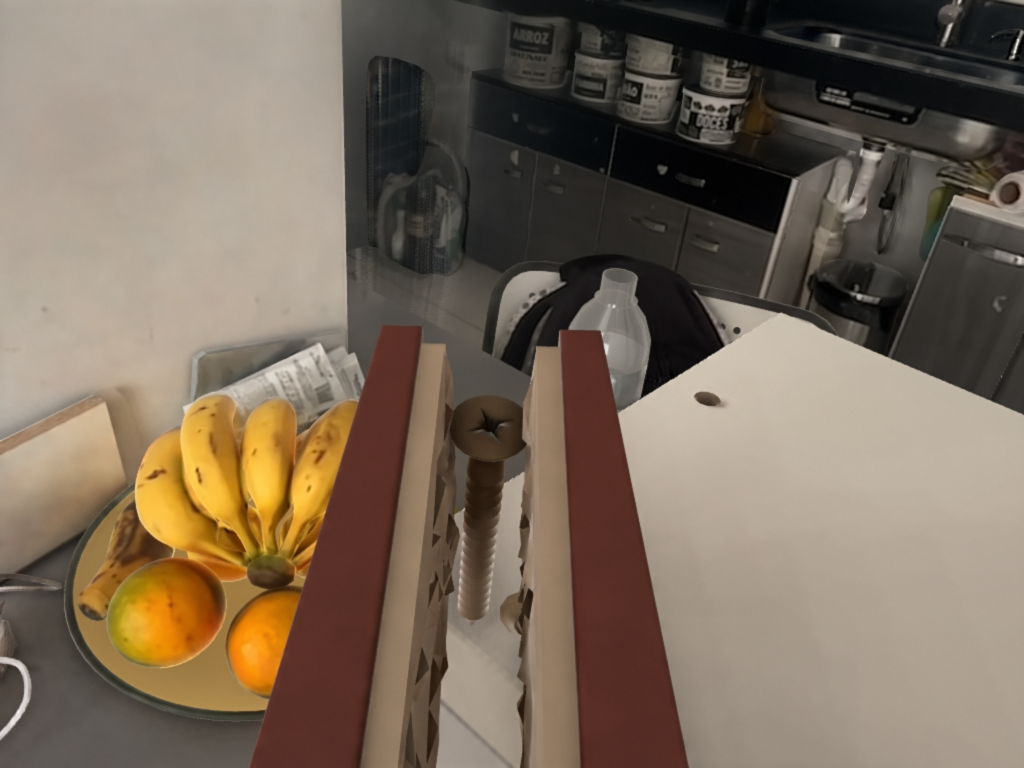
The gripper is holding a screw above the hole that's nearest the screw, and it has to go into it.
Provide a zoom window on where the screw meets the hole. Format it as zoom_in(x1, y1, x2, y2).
zoom_in(300, 370, 680, 750)
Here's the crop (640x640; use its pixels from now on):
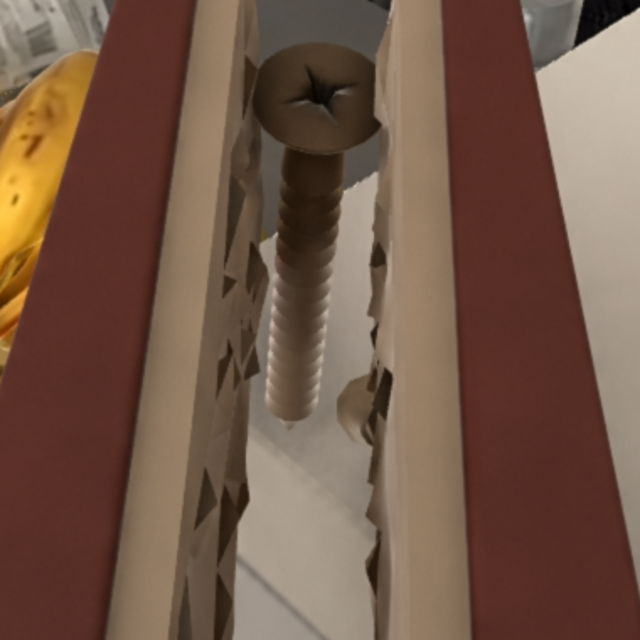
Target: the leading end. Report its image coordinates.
(288, 431)
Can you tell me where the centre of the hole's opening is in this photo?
(388, 411)
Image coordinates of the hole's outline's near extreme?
(385, 447)
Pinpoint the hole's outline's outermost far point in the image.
(391, 377)
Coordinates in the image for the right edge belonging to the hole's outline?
(433, 417)
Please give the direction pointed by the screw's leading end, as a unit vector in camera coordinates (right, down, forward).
[-0.08, 0.69, 0.72]
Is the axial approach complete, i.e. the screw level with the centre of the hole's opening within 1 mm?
yes
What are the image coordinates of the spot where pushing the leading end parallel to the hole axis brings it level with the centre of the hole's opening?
(287, 438)
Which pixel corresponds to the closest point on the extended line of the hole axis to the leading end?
(389, 405)
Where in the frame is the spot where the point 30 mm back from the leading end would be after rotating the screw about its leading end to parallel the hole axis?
(322, 88)
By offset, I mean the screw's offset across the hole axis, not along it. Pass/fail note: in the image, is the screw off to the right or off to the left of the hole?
Off to the left
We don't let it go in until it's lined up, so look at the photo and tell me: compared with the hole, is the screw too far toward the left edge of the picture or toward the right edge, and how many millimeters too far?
Toward the left edge, 6.9 mm
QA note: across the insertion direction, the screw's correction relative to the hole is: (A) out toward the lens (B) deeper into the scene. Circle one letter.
B
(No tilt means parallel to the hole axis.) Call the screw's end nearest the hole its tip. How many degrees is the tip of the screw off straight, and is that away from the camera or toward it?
13°, away from the camera
